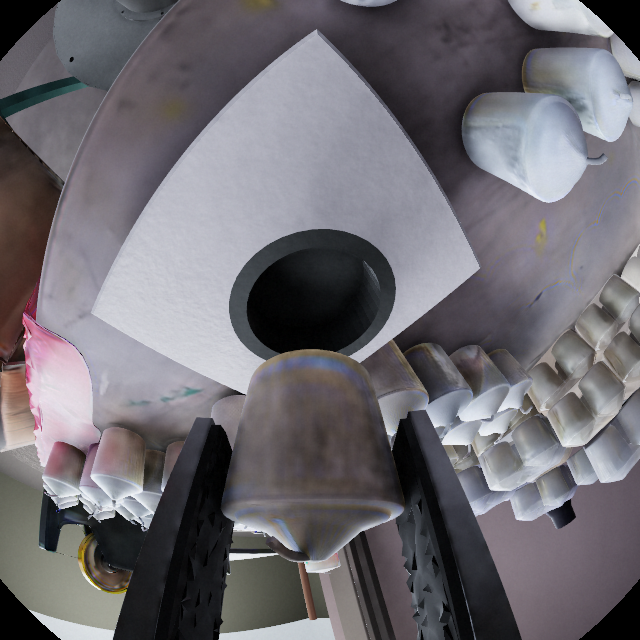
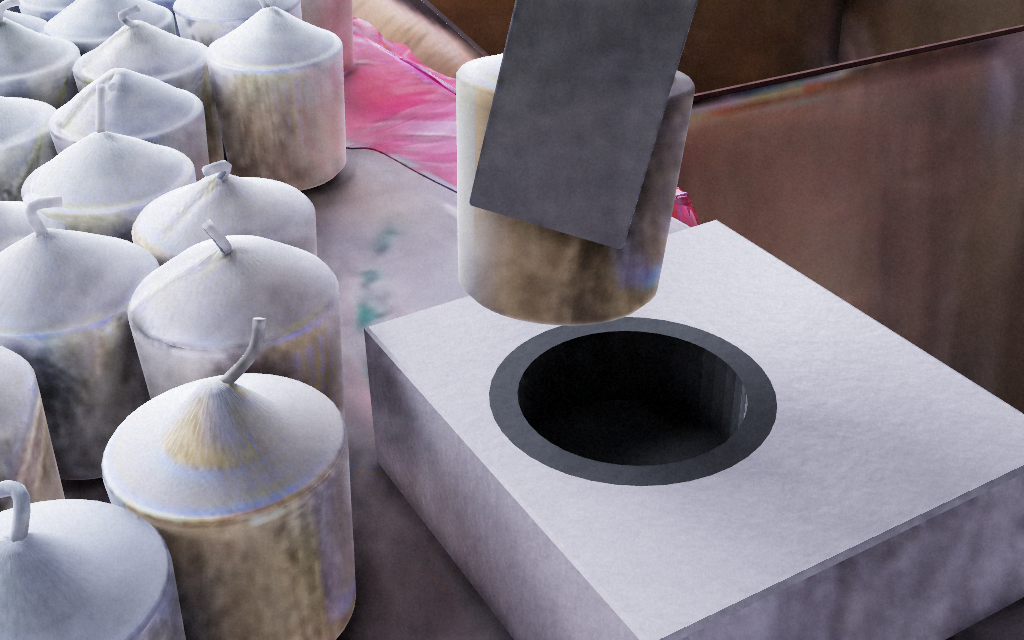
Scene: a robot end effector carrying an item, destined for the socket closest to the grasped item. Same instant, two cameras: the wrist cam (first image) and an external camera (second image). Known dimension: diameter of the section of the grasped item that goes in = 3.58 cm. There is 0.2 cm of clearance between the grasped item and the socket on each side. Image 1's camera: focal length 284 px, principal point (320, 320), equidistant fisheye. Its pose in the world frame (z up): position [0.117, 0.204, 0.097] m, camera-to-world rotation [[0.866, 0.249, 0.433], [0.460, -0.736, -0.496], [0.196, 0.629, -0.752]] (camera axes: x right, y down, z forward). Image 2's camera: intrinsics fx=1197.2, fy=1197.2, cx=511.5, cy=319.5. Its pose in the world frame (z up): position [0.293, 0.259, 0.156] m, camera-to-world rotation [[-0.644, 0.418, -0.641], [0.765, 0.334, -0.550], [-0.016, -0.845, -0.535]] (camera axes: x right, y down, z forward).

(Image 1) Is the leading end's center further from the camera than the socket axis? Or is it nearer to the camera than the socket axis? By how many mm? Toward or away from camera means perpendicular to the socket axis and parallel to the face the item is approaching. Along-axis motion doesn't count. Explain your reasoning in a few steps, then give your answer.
Image 1: leading end at (311, 387), socket at (315, 310)
Image 2: leading end at (556, 290), socket at (631, 392)
Let g be the gap along the axis, d the offset away from image 1's camera, and s the offset to the right in image 1
s ≈ -6.8 mm
In image 1 it looks 20.3 mm out along the axis: 0.63 g + 0.77 d + 0.05 s = 20.3
In image 2 it looks 16.9 mm out along the axis: 0.81 g - 0.03 d - 0.58 s = 16.9
Solving: g = 16.5 mm, d = 13.3 mm
So: 13.3 mm further
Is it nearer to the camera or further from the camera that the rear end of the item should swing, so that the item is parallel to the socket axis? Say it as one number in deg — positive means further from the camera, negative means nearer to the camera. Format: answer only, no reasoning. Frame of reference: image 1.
3
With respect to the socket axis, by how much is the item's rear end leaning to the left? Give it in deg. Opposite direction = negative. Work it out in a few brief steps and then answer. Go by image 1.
Leading end at (311, 387)
30 mm back along its center line: (312, 490)
If it were straight, that would be at (334, 489)
The difference has a component of 21.7 px to the left
At about 4.48 px/mm, that's 21.7 / 4.48 = 4.8 mm
Its rear end leans asin(4.8 / 30) = 9° that way, so its leading end points to the right
So: 9
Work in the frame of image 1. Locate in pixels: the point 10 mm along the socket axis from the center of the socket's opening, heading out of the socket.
(322, 333)
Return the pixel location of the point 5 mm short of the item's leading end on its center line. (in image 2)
(558, 263)
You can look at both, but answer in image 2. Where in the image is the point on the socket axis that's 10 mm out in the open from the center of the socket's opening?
(633, 345)
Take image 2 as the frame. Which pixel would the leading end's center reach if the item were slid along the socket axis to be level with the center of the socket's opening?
(556, 369)
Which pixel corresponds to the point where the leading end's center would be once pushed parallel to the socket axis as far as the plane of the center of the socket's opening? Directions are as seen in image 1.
(302, 346)
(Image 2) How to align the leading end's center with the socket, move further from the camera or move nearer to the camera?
nearer
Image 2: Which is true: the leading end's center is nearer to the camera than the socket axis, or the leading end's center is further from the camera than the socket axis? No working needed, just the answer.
further
